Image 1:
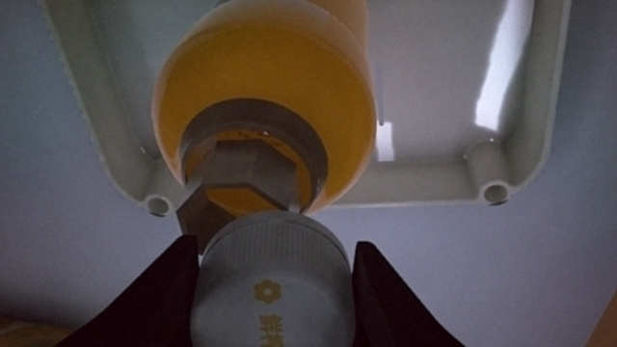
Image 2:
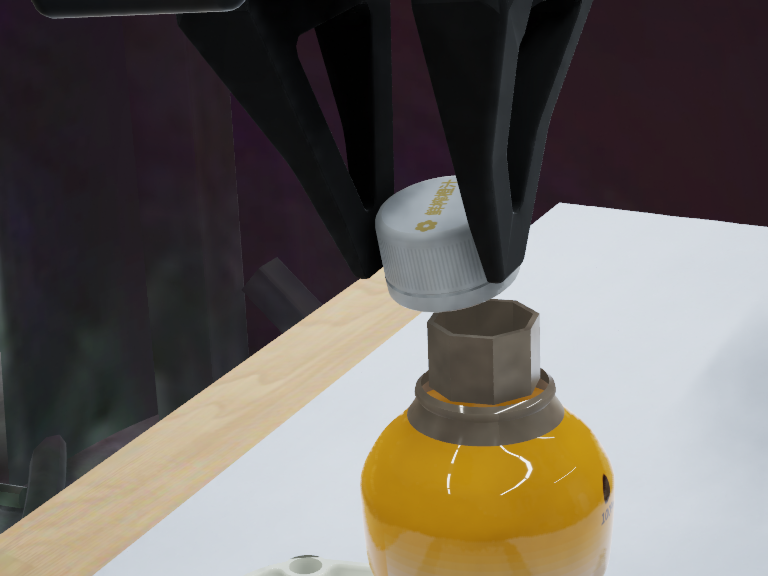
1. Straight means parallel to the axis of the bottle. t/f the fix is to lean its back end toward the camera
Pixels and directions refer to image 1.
false
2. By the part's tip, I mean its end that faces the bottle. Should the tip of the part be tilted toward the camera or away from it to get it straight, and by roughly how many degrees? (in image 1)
Toward the camera, 12.8°
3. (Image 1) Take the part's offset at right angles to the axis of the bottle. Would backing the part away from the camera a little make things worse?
Yes
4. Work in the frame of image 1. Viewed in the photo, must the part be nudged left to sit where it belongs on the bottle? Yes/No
Yes
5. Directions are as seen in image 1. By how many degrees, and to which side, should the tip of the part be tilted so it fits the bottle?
3.3° to the right
